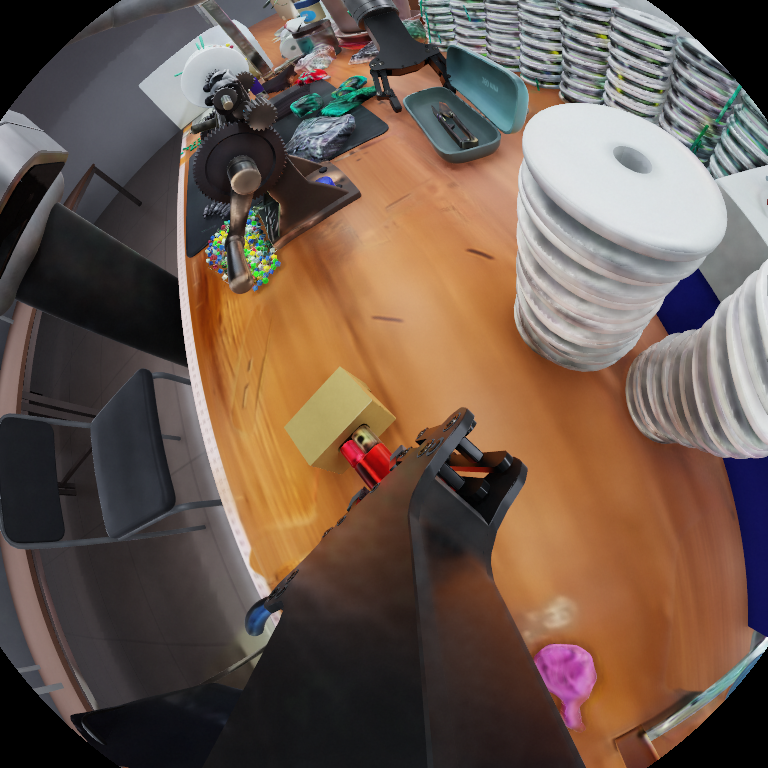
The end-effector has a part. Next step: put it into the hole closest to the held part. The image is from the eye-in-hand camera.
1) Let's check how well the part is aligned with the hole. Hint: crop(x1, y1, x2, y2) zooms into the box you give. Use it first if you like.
crop(320, 420, 420, 520)
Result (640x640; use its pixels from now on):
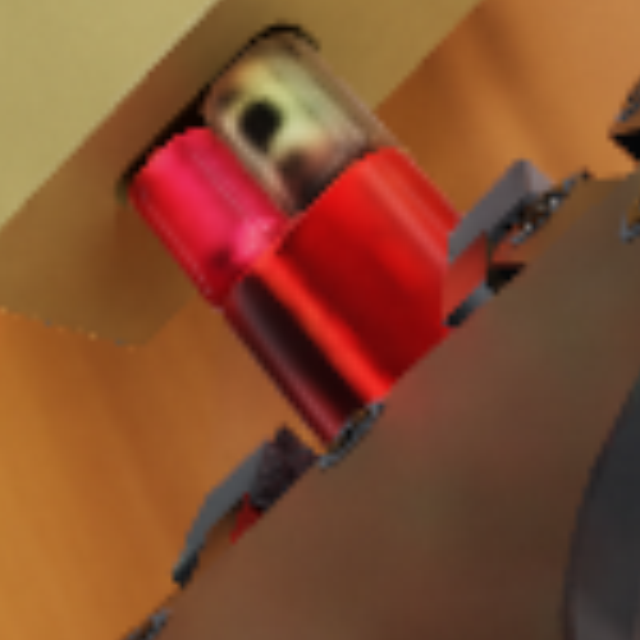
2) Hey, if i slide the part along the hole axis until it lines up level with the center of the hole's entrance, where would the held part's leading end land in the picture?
(211, 113)
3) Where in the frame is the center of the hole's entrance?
(218, 122)
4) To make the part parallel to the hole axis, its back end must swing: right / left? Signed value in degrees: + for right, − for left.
+1
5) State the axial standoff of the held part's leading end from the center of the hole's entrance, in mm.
1 mm
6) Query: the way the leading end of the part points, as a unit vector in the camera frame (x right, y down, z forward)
[-0.56, -0.51, 0.65]
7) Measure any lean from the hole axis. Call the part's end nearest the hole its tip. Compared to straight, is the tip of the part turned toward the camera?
No
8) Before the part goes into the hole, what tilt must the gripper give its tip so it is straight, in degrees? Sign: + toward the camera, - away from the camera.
+7°
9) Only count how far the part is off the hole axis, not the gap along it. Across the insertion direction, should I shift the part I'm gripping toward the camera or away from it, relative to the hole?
I should shift it away from the camera.
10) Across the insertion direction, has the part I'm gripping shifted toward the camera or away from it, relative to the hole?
It has shifted toward the camera.
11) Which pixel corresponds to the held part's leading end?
(216, 119)
